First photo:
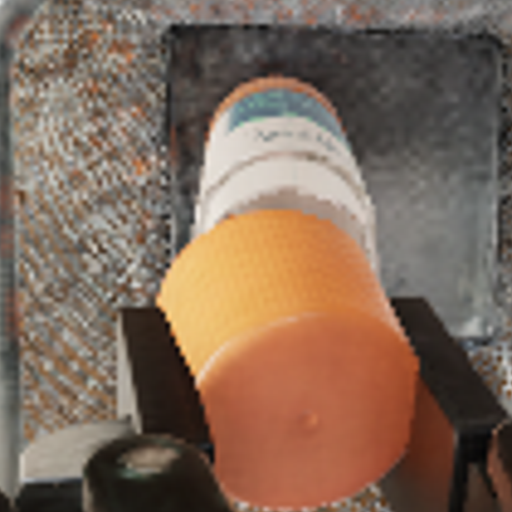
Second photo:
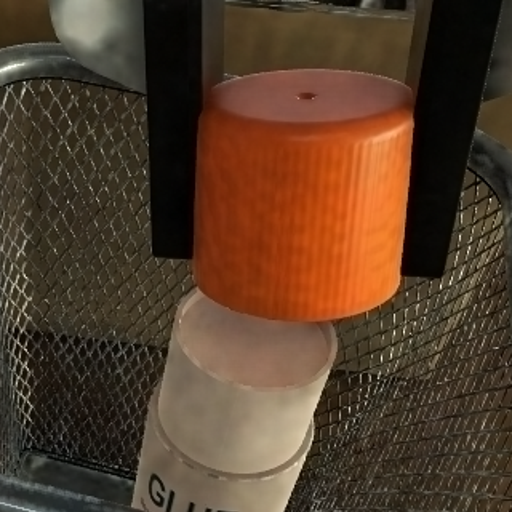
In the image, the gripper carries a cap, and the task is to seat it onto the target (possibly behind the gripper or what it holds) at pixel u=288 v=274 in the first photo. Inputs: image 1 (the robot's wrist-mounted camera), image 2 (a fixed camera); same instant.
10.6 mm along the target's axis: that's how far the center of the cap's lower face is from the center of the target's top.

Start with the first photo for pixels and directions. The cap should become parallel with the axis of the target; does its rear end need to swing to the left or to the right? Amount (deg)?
9° left
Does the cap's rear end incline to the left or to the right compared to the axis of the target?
Right
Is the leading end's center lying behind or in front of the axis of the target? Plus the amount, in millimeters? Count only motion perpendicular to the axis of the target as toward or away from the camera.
1.2 mm behind
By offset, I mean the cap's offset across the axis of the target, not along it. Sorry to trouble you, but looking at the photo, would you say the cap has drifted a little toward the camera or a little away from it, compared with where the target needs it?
away
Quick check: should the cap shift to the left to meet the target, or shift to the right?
It should shift to the right.
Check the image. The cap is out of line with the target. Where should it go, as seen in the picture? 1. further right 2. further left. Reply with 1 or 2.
1
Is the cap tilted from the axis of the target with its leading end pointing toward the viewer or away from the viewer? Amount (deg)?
15° toward
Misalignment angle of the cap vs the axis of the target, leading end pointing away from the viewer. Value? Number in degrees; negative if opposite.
-15
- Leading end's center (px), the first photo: (266, 308)
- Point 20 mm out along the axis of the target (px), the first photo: (293, 319)
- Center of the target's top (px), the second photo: (255, 330)
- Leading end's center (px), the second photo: (293, 273)
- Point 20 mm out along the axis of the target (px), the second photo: (286, 222)
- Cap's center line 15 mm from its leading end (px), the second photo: (301, 168)
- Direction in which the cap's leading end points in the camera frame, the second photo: [0.07, 0.84, 0.54]
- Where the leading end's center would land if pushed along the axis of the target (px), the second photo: (277, 327)
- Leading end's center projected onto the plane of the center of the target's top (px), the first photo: (265, 285)
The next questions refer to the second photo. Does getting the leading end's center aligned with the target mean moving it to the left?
Yes
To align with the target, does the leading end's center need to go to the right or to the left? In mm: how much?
2.9 mm left
